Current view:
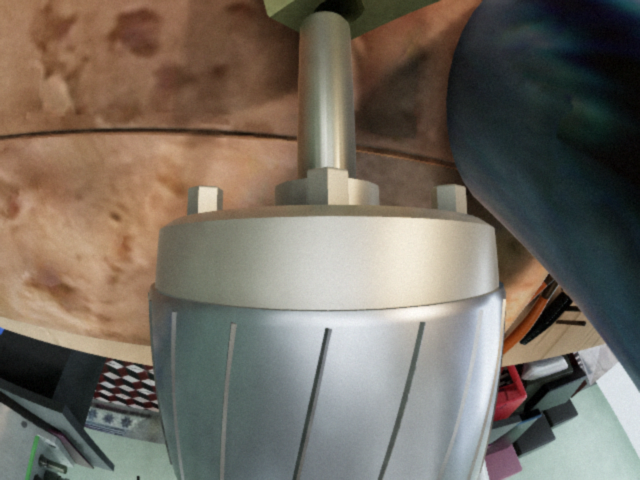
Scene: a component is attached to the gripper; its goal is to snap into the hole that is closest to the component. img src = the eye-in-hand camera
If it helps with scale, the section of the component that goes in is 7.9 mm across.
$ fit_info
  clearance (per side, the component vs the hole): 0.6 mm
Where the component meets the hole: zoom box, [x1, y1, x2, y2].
[210, 0, 480, 270]
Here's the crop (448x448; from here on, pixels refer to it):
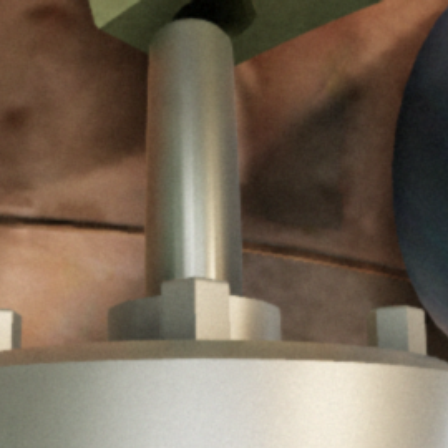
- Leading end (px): (190, 40)
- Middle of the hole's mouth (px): (213, 20)
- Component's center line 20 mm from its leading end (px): (192, 221)
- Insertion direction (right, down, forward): [-0.26, -0.97, -0.03]
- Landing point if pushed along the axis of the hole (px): (183, 22)
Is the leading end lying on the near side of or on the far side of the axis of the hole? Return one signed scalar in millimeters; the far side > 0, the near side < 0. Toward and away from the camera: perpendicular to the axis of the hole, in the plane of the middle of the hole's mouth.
-1
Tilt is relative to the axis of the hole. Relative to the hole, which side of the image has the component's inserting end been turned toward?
Right
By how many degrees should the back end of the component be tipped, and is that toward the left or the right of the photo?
13.1°, toward the right.
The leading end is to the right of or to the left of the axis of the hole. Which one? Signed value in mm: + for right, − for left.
-3
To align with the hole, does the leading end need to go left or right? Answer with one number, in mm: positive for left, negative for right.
-3
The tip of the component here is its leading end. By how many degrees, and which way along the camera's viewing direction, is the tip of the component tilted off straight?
7.7° away from the camera
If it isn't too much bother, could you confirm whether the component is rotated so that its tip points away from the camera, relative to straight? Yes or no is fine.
Yes
